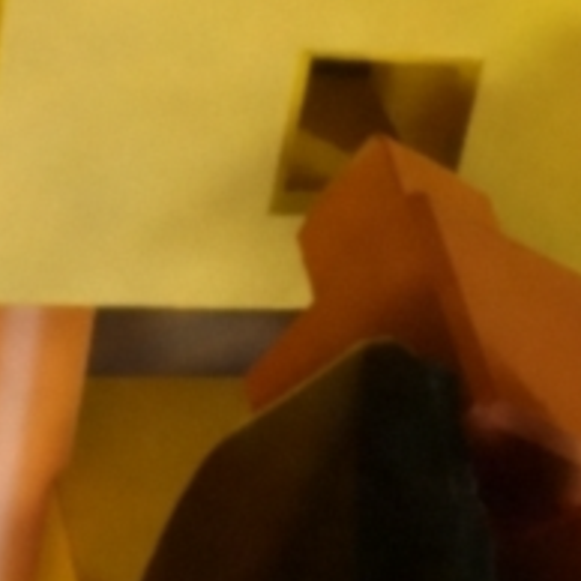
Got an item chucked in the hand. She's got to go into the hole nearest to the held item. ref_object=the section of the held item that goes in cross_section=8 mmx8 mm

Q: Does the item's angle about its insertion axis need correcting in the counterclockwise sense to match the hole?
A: Yes.
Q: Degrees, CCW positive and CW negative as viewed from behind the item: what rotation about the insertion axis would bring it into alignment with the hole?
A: 26°
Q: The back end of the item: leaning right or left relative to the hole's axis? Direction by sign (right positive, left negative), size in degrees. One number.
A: -5
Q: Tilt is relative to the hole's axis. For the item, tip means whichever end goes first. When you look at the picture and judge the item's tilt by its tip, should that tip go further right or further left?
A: The tip should go further left.
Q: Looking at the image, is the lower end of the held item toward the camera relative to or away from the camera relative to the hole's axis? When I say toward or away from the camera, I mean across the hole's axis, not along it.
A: away
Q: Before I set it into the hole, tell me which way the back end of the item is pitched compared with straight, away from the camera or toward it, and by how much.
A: Away from the camera by 3°
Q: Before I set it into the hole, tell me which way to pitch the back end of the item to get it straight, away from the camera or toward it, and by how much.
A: Toward the camera by 3°
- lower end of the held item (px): (382, 185)
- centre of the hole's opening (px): (375, 137)
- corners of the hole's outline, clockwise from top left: (309, 58), (473, 67), (438, 211), (279, 206)
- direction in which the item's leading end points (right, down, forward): [-0.26, -0.60, 0.76]
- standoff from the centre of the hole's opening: 2 mm
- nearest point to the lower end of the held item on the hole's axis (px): (386, 159)
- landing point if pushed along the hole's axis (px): (371, 163)
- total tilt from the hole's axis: 6°
